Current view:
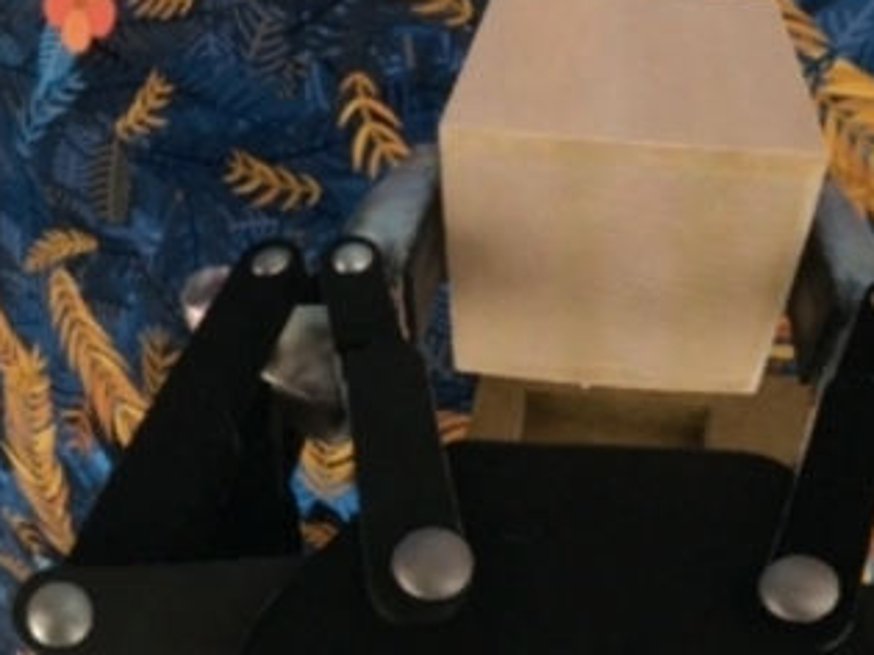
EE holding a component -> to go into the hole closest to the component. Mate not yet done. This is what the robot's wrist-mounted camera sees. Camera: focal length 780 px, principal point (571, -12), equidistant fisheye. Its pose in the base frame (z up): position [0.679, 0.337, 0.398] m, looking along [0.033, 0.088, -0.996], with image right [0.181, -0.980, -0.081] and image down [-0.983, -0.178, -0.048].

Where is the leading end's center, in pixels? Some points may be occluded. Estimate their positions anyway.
(612, 284)

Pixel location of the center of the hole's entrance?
(611, 473)

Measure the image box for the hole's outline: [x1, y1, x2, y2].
[492, 389, 713, 563]

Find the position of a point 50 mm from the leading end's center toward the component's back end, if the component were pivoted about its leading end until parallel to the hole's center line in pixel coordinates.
(631, 90)

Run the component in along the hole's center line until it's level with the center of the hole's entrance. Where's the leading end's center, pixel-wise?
(588, 490)

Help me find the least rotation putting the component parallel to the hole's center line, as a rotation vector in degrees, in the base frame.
[0, 2, 0]

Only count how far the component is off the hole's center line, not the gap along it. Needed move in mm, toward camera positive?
-7.4 mm

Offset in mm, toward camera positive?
7.4 mm

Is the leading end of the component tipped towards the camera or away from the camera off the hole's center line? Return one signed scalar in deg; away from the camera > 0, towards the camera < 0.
2

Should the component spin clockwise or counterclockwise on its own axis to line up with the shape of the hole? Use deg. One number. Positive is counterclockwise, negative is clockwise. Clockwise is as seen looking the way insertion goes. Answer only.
-1

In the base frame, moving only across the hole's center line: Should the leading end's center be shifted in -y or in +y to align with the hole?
-y

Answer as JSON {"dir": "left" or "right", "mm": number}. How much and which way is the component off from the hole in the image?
{"dir": "left", "mm": 6.0}

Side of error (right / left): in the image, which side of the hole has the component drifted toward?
Left

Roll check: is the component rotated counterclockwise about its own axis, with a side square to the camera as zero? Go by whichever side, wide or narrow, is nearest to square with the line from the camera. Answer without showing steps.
yes

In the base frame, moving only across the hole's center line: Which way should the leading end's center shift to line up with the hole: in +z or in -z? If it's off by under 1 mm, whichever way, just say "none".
-z

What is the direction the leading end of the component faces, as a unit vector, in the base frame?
[-0.89, -0.08, -0.45]
